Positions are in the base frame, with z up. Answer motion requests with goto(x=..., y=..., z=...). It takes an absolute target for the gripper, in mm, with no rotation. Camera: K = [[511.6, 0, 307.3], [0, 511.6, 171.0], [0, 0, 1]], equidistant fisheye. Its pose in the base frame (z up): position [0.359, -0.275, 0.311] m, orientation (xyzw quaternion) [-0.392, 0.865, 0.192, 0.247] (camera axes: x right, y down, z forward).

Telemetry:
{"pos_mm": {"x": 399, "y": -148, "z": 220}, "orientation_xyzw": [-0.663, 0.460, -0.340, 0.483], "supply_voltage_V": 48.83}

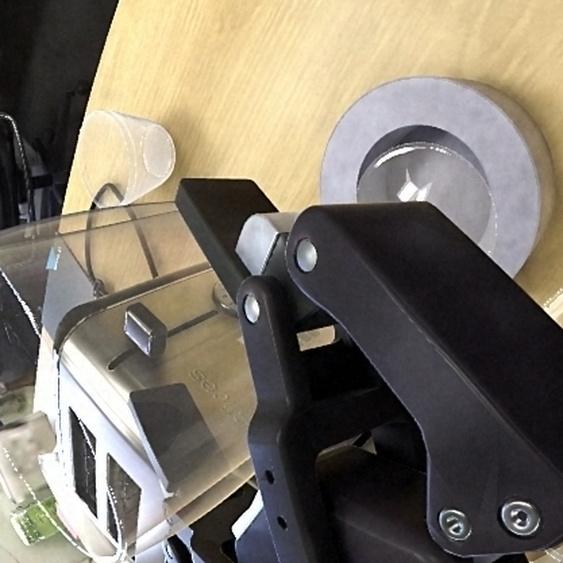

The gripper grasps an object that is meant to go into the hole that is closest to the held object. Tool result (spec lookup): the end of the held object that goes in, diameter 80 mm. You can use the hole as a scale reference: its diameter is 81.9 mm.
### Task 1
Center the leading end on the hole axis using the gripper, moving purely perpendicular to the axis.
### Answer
goto(x=411, y=-144, z=220)
